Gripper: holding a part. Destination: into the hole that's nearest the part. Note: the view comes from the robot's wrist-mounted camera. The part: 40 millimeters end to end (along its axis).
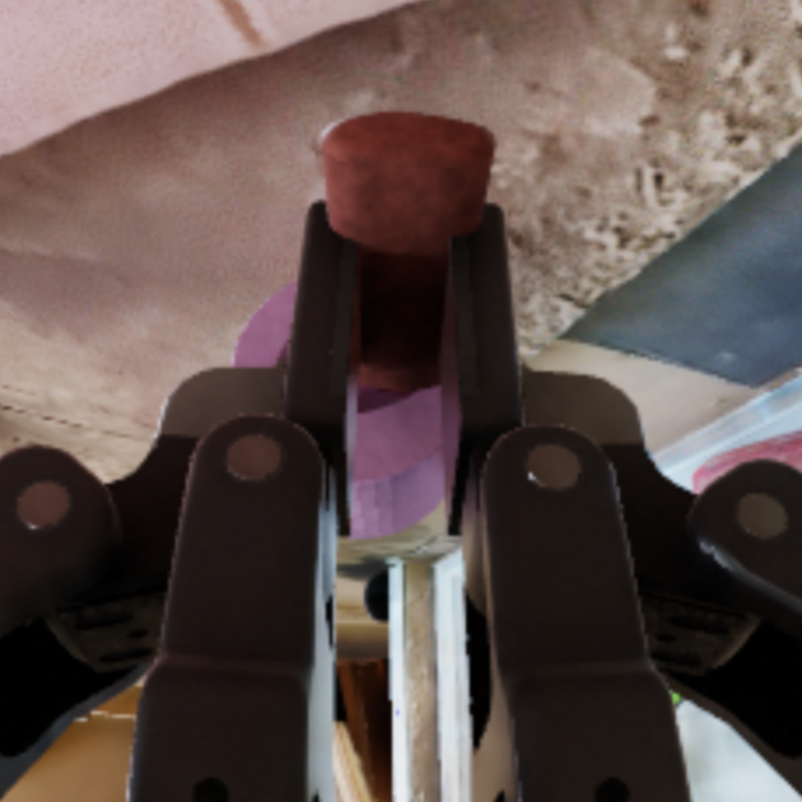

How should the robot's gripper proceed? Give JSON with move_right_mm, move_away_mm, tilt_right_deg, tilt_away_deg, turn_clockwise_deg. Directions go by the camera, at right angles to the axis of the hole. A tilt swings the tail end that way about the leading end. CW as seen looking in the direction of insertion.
{"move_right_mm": -7.5, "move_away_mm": 4.6, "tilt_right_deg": -3, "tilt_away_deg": -12, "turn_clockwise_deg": 0}
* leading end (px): (399, 363)
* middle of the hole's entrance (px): (350, 367)
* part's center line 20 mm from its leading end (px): (403, 262)
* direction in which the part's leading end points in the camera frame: [-0.12, 0.75, 0.65]
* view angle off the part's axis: 40 deg
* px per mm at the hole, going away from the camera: 5.7
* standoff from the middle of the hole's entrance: 9 mm
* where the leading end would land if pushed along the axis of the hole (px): (400, 390)
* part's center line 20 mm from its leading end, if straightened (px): (398, 289)
